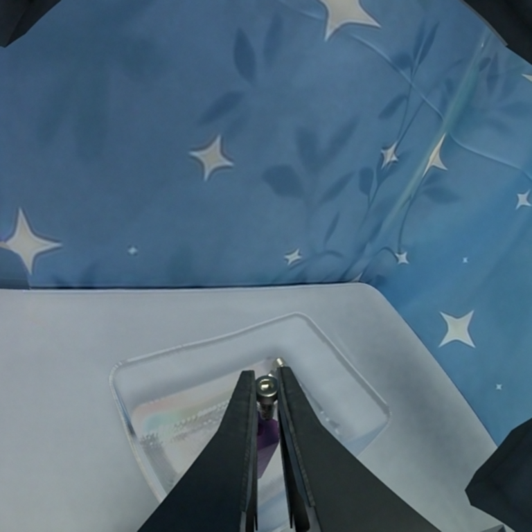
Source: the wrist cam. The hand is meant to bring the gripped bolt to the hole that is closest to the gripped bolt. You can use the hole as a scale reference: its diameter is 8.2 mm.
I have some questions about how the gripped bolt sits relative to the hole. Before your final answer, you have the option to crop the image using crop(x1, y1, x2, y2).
crop(210, 350, 310, 450)
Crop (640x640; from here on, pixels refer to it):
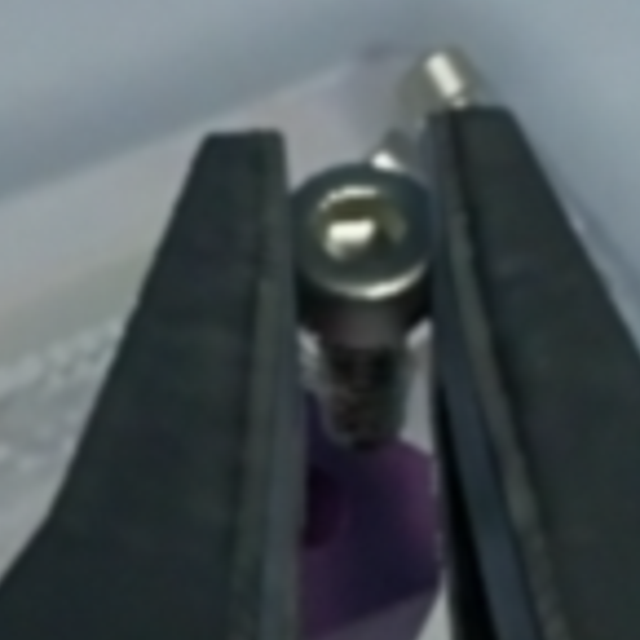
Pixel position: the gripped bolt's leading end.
(364, 418)
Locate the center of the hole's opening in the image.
(291, 503)
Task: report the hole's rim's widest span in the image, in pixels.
118 px
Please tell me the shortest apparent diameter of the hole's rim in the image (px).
89 px
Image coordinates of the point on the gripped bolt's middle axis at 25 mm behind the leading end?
(360, 245)
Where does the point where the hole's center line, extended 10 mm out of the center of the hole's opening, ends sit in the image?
(320, 421)
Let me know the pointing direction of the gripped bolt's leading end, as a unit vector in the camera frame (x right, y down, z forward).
[0.01, 0.84, 0.55]
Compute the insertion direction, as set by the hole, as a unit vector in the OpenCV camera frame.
[-0.22, 0.92, 0.32]
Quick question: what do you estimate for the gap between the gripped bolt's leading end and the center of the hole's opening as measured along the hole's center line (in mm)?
5.4 mm
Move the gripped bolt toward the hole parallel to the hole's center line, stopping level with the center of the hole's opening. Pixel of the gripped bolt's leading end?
(347, 462)
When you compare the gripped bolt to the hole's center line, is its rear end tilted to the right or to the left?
Left
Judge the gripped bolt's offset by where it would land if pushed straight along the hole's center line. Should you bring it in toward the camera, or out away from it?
In toward the camera
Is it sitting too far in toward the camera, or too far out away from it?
Too far out away from it
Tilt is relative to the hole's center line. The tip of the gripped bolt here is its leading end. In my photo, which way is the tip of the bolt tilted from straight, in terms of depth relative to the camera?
Away from the camera
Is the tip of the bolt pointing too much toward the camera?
No
